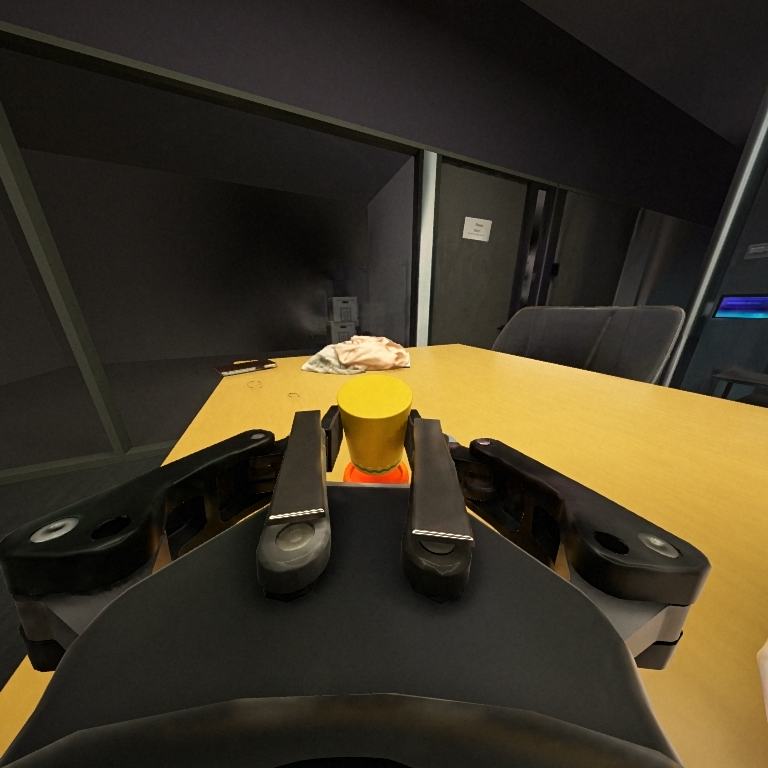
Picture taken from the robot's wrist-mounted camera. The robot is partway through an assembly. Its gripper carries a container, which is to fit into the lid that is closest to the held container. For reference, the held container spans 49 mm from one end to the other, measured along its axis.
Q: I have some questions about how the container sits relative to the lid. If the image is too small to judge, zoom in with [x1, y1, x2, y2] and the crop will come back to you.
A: [240, 330, 440, 530]
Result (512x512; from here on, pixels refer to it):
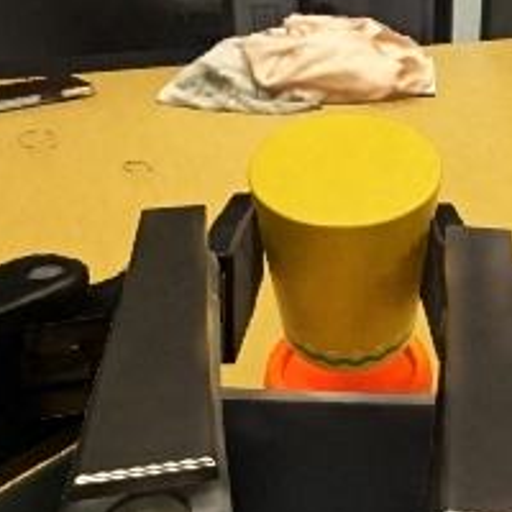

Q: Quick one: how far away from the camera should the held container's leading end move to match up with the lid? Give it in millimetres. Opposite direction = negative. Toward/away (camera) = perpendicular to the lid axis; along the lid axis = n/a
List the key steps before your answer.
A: Bottom at (349, 317), lid at (348, 361)
Gap along the axis ≈ 24.0 mm
Pushed straight in, it lands at (350, 393)
Its miss has a component of 31.8 px nearer to the camera
Scale that way ≈ 2.42 px/mm
Offset = 31.8 / 2.42 = 13.1 mm
Answer: 13.1

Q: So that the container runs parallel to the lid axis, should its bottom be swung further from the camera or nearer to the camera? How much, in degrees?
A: Nearer, 14°

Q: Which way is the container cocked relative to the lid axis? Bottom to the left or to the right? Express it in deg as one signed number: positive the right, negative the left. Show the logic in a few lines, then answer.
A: Bottom at (349, 317)
30 mm back along its center line: (347, 229)
If it were straight, that would be at (347, 212)
The difference has a component of 0.8 px to the left
At about 4.19 px/mm, that's 0.8 / 4.19 = 0.2 mm
Its back end leans asin(0.2 / 30) = 0° that way
Answer: 0

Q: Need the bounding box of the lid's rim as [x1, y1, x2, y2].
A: [282, 321, 415, 410]

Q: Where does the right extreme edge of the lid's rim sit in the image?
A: (415, 359)

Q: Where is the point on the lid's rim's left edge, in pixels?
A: (281, 363)

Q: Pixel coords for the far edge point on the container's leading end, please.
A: (348, 269)
